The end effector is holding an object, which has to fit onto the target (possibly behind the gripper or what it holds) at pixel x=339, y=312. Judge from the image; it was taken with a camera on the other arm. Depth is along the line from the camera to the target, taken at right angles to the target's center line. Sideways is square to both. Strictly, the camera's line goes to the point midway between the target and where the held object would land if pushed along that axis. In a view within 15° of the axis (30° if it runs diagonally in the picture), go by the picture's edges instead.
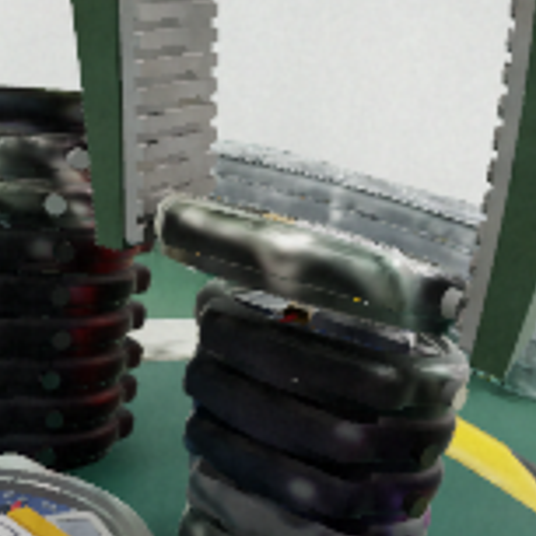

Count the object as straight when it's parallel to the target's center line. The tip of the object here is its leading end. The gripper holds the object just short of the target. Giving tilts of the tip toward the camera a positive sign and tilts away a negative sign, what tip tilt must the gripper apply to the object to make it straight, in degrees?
-4°

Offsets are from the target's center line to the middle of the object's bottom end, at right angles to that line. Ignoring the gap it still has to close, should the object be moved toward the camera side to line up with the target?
No

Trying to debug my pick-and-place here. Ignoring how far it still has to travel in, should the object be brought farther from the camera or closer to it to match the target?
Farther

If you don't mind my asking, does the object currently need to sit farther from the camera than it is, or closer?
farther

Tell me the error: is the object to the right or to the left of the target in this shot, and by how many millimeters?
To the left, 5.9 millimeters
